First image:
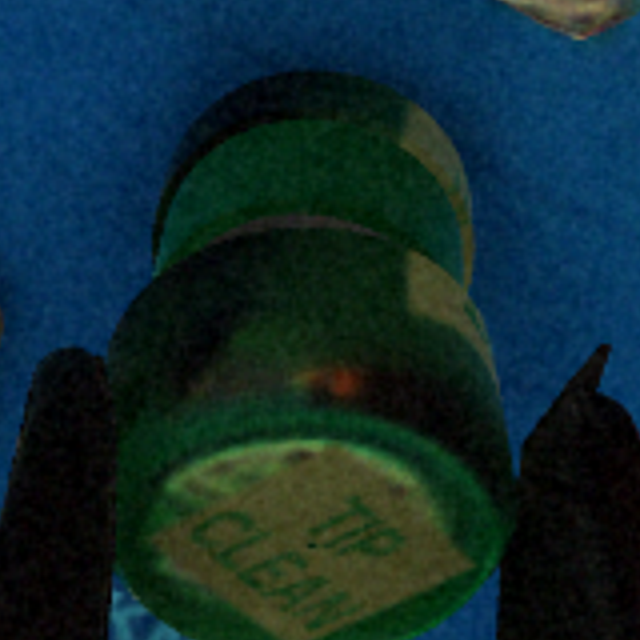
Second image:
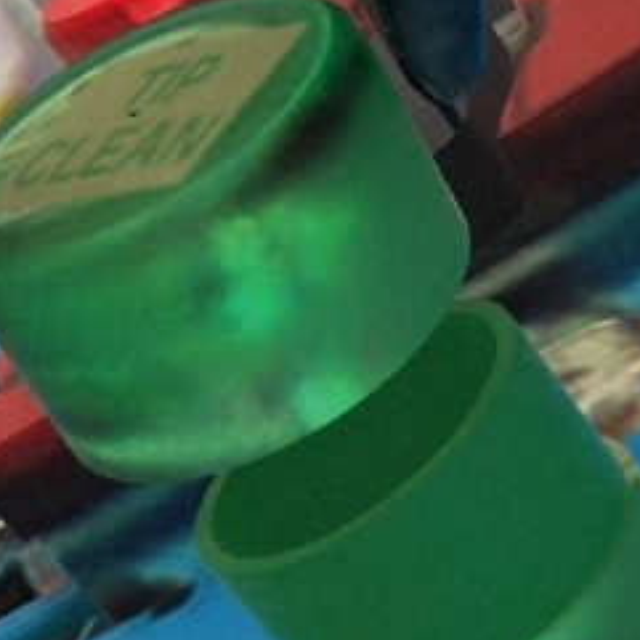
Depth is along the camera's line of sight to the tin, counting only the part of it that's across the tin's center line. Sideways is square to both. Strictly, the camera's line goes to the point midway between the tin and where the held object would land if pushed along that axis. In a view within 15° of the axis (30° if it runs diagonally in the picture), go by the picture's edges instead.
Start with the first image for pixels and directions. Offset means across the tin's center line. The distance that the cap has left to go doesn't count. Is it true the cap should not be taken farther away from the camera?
No
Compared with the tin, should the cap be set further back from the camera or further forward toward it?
Further back
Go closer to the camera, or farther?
Farther.
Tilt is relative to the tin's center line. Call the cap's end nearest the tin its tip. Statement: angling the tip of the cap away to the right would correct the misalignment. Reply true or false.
true
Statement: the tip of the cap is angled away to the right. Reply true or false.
false
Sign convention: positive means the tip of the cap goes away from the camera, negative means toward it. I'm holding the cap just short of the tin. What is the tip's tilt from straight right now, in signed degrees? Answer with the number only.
-8
